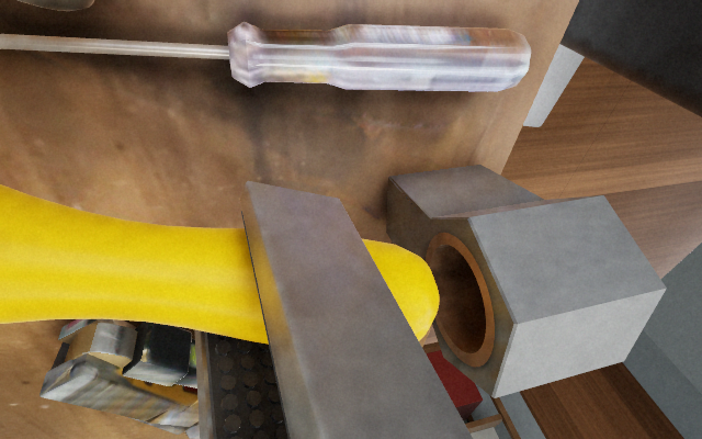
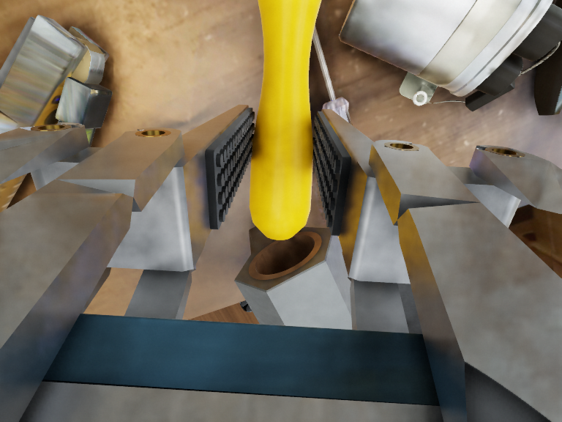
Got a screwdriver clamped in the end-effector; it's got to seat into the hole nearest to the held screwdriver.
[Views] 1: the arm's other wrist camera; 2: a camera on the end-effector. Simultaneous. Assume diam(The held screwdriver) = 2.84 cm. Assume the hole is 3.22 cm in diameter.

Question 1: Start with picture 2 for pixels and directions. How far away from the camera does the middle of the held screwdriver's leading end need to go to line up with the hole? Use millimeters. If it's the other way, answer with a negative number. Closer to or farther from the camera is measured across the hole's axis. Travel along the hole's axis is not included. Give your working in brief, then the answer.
Picture 2: leading end at [278, 233], hole at [284, 253]
Picture 1: leading end at [421, 299], hole at [453, 297]
Let g be the gap along the axis, d the offset away from picture 2's camera, and s the offset to the right in picture 2
s ≈ 2.0 mm
In picture 2 it looks 9.6 mm out along the axis: 0.9 g + 0.43 d = 9.6
In picture 1 it looks -1.4 mm across the axis (down is positive): -0.75 d - 0.67 s = -1.4
Solving: g = 10.6 mm, d = 0.1 mm
So: -0.1
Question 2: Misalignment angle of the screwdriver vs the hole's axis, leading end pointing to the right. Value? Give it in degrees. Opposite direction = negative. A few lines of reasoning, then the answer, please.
Leading end at [278, 233]
50 mm back along its center line: [282, 126]
If it were straight, that would be at [230, 137]
The difference has a component of 50.2 px to the right
At about 2.32 px/mm, that's 50.2 / 2.32 = 21.6 mm
Its rear end leans asin(21.6 / 50) = 26° that way, so its leading end points to the left
So: -26
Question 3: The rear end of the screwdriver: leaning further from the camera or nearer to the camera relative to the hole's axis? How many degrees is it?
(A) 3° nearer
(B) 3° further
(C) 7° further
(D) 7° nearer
D
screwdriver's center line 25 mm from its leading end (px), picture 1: [348, 292]
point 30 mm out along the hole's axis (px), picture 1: [357, 318]
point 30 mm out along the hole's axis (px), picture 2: [257, 201]
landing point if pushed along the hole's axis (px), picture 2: [287, 251]
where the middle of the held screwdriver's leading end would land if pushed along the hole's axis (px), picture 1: [454, 292]
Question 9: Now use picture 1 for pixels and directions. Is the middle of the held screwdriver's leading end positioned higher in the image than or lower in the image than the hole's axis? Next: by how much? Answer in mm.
1.4 mm higher
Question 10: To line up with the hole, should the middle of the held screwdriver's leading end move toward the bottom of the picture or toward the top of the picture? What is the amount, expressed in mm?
1.4 mm down
